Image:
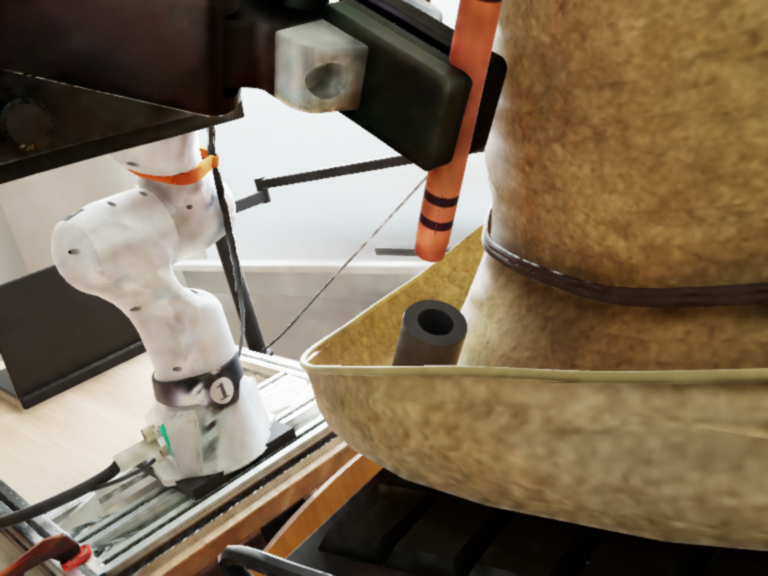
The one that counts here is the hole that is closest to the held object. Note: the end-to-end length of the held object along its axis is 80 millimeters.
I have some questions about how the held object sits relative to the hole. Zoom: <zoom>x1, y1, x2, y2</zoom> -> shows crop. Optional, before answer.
<zoom>280, 140, 580, 440</zoom>
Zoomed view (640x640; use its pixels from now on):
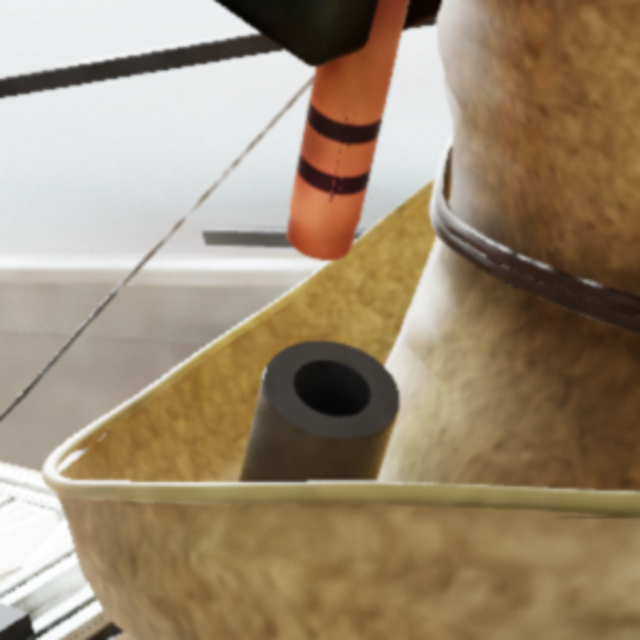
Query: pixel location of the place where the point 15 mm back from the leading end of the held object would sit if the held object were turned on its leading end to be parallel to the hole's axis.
x=345, y=131
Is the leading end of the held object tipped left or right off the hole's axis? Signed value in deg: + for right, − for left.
2
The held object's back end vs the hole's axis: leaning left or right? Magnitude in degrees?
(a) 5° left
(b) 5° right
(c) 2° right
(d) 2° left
d
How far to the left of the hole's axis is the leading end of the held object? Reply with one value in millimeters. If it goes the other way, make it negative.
6
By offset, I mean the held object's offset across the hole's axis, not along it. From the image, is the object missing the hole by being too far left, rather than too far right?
Yes
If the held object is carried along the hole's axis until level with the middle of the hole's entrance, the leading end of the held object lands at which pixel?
x=290, y=356
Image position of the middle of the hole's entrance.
x=332, y=388
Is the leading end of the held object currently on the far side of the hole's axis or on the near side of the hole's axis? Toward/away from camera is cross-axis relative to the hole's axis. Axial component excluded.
Far side
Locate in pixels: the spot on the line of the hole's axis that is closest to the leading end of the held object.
x=363, y=273
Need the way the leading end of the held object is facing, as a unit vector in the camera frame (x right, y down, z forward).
[-0.12, 0.76, 0.64]
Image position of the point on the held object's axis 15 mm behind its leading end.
x=342, y=129
